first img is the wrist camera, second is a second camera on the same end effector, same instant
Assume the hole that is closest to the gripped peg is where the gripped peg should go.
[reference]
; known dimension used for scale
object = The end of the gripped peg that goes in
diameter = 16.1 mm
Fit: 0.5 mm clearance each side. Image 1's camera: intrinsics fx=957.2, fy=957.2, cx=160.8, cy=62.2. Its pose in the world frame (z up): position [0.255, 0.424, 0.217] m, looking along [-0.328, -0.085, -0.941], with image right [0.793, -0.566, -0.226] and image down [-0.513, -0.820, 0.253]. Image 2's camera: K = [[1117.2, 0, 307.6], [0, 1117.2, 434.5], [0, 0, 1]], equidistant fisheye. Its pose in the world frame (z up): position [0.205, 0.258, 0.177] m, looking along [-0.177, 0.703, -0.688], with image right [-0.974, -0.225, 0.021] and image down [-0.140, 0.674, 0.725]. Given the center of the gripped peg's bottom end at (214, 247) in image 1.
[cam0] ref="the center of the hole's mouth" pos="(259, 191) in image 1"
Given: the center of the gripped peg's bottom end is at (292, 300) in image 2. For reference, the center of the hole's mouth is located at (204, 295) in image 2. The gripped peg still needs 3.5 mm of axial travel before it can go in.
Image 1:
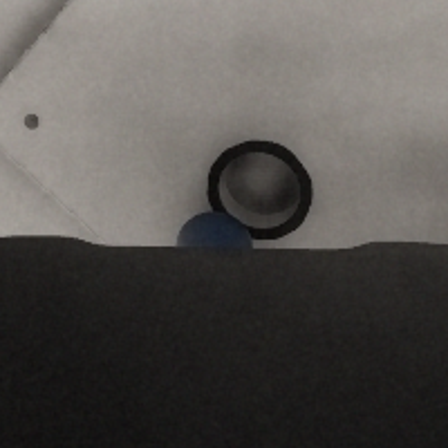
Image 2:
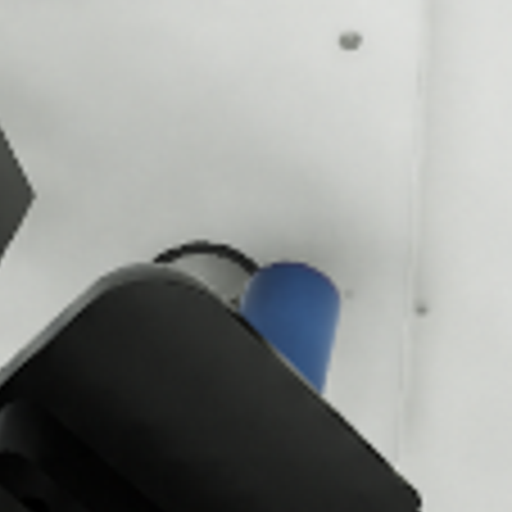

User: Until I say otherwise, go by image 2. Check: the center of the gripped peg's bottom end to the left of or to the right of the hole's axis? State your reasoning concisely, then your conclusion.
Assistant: Leading end at (292, 300), hole at (204, 295)
Gap along the axis ≈ 3.5 mm
Pushed straight in, it lands at (292, 287)
Its miss has a component of 87.9 px to the right
Scale that way ≈ 6.1 px/mm
Offset = 87.9 / 6.1 = 14.4 mm
So: right

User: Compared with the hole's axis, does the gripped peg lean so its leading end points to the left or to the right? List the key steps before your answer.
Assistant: Leading end at (292, 300)
10 mm back along its center line: (282, 338)
If it were straight, that would be at (293, 342)
The difference has a component of 11.2 px to the left
At about 6.48 px/mm, that's 11.2 / 6.48 = 1.7 mm
Its tail end leans asin(1.7 / 10) = 10° that way, so its leading end points to the right
So: right

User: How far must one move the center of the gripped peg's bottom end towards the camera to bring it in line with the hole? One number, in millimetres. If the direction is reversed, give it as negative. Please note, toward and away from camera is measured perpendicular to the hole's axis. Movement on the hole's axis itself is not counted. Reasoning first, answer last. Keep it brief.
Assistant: Image 2: leading end at (292, 300), hole at (204, 295)
Image 1: leading end at (214, 247), hole at (259, 191)
Let g be the gap along the axis, d the offset away from image 2's camera, and s the offset to the right in image 2
s ≈ 14.4 mm
In image 2 it looks -0.2 mm out along the axis: 0.64 g + 0.77 d - 0.05 s = -0.2
In image 1 it looks 13.9 mm out along the axis: 0.4 g - 0.45 d + 0.8 s = 13.9
Solving: g = 3.5 mm, d = -2.2 mm
So: -2.2

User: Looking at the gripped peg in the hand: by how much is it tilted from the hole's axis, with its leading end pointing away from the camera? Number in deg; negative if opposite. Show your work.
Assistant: If it were straight, the gripped peg would be seen about 40° from end-on
It's seen about 37° from end-on
Its tail end leans 40 - 37 = 3° nearer to the camera, so its leading end points further from the camera
So: 3
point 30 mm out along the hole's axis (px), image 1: (237, 256)
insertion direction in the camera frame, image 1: [0.23, -0.25, 0.94]
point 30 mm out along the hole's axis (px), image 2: (195, 426)
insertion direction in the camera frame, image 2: [-0.02, -0.73, 0.69]
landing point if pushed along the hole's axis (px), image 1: (217, 240)
